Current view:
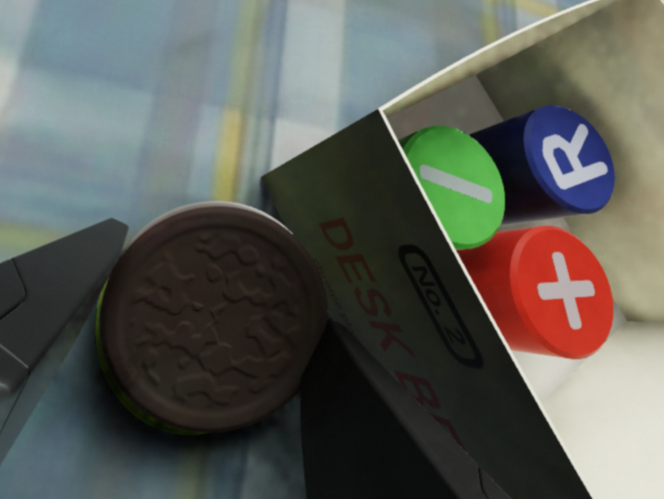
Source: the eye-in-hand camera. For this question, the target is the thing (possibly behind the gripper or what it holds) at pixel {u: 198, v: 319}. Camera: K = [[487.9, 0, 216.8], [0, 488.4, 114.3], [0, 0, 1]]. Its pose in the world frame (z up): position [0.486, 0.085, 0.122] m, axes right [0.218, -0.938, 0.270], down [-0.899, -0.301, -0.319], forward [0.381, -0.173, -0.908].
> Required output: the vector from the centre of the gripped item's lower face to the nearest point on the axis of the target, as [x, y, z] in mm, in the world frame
[-3.0, -0.2, 0.0]

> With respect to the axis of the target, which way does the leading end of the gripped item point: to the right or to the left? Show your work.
Leading end at (213, 307)
10 mm back along its center line: (218, 330)
If it were straight, that would be at (227, 309)
The difference has a component of 8.0 px to the left
At about 5.13 px/mm, that's 8.0 / 5.13 = 1.6 mm
Its rear end leans asin(1.6 / 10) = 9° that way, so its leading end points to the right
=> Right

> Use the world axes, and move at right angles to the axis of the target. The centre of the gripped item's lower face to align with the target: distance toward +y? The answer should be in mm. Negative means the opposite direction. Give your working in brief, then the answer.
Move to the right ≈ -0.5 mm, along [0.23, -0.97, 0.00]
Move toward the bottom of the picture ≈ 2.9 mm, along [-0.97, -0.23, 0.00]
y: -0.5 × -0.97 + 2.9 × -0.23 = -0.2 mm
=> -0.2

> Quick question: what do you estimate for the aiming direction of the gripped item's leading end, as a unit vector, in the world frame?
[0.40, -0.07, -0.92]

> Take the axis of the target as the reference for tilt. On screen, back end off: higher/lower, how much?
Lower, 22°

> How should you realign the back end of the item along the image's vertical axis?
Tilt it up

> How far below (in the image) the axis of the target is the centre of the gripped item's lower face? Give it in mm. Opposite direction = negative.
-2.9
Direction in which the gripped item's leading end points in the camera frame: [-0.10, -0.04, 0.99]

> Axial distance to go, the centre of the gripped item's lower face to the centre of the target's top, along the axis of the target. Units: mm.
Hard to tell when looking along the axis: probably 7 to 20 mm. A look from the side would help.
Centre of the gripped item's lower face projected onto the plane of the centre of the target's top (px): (200, 305)
